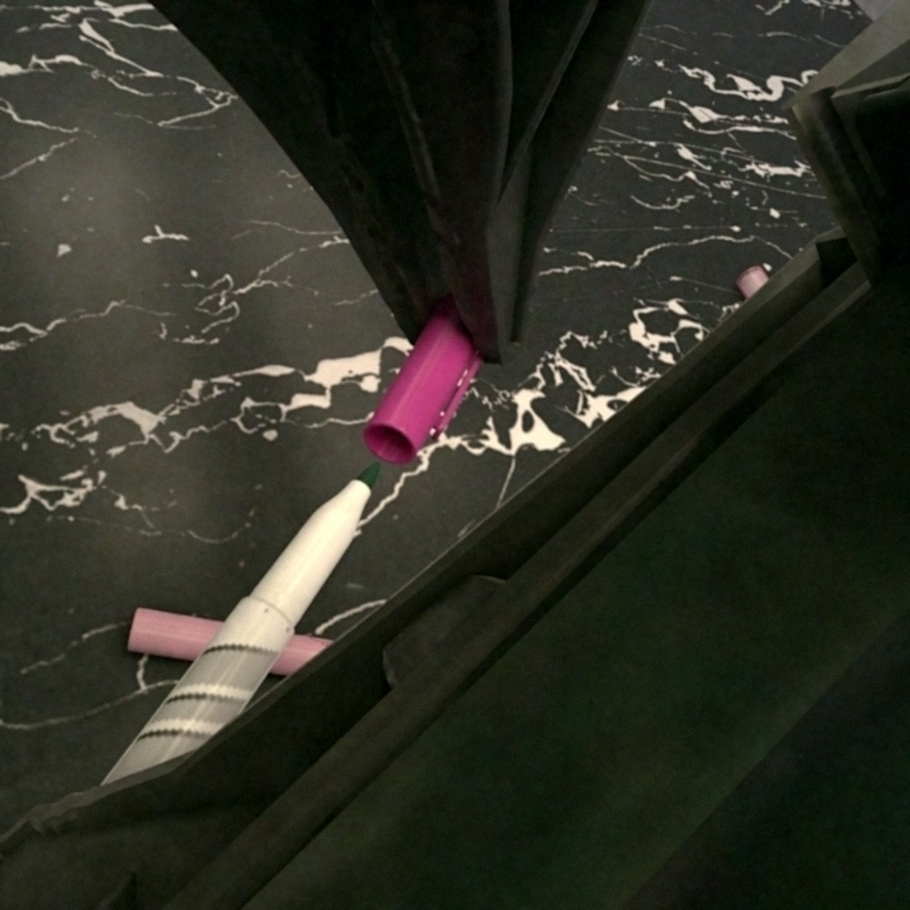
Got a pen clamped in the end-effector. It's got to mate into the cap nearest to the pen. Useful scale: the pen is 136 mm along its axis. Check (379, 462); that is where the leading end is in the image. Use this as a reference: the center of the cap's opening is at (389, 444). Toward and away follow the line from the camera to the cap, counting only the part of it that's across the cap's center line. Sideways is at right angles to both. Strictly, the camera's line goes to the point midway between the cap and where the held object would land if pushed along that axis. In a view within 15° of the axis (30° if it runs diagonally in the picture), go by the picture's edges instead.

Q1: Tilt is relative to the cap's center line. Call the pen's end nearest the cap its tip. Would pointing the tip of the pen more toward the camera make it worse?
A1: Yes
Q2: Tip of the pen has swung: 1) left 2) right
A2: 2
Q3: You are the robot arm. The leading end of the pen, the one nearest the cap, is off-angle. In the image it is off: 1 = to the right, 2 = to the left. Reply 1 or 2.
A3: 1
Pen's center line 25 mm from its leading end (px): (305, 564)
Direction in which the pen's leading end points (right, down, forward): [0.43, -0.67, 0.60]
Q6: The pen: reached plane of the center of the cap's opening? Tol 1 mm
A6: No
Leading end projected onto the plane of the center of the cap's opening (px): (389, 445)
